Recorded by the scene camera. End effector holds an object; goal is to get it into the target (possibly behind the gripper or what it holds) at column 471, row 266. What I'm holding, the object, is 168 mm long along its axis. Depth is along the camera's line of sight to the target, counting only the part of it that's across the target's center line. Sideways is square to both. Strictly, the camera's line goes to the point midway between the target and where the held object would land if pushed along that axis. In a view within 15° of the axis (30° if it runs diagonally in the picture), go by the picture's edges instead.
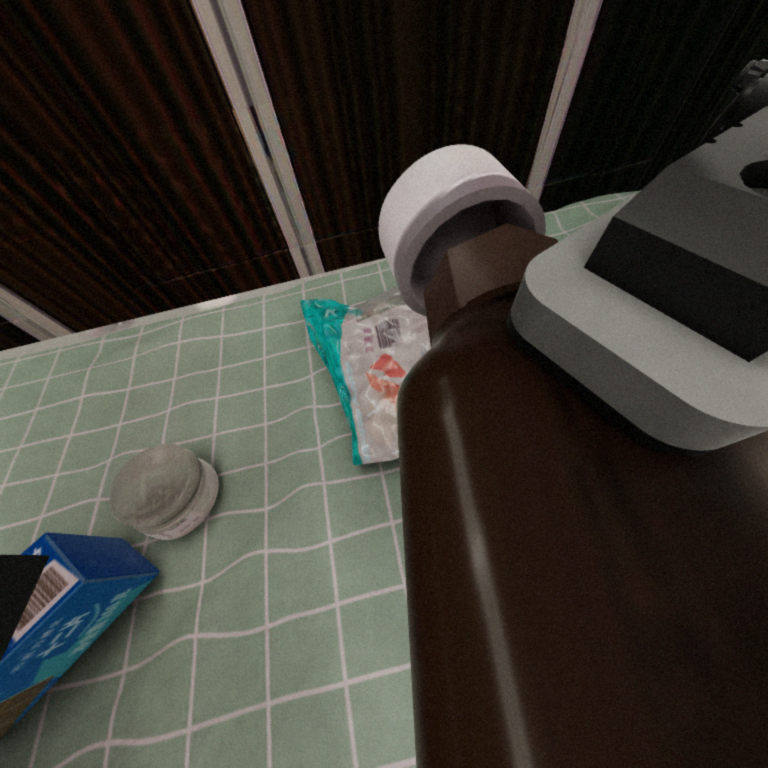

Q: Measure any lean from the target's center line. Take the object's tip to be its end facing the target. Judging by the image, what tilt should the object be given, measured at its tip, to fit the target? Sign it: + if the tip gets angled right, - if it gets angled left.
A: -11.1°
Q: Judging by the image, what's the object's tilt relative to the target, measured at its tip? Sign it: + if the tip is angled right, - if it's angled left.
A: 11.1°
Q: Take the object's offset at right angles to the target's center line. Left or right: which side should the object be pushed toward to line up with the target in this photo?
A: left
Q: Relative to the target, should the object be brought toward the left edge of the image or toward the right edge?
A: It should be brought toward the left edge.
